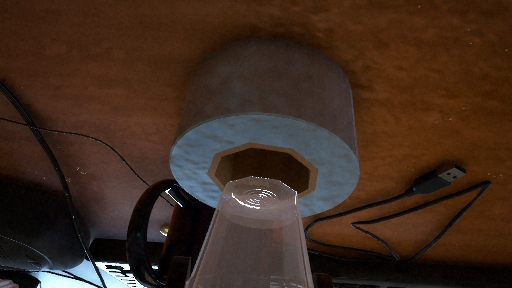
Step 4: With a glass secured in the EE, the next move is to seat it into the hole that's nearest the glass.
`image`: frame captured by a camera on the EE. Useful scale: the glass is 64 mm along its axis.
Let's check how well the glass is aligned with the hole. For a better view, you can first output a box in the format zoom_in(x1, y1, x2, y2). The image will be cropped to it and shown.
zoom_in(130, 18, 400, 288)
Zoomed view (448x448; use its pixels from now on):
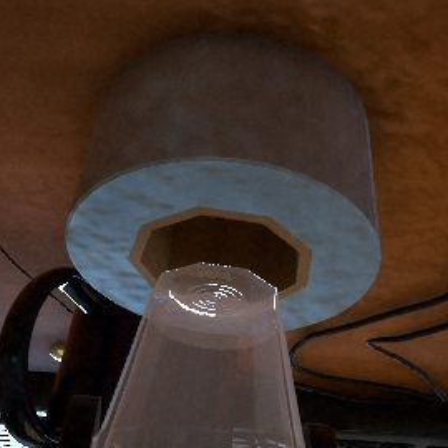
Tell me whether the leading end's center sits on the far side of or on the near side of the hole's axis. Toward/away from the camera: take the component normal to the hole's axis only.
Near side
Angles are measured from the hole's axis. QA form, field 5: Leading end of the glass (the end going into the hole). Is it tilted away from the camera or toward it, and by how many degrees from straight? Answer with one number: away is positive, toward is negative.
-2°
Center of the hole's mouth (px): [220, 264]
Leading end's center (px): [215, 294]
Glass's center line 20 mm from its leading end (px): [208, 367]
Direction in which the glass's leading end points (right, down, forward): [0.09, -0.81, 0.58]
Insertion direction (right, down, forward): [0.09, -0.79, 0.61]
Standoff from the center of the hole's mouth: 17.0 mm
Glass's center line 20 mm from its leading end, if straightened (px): [208, 366]
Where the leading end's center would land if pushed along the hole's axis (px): [220, 241]
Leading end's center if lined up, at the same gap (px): [215, 316]
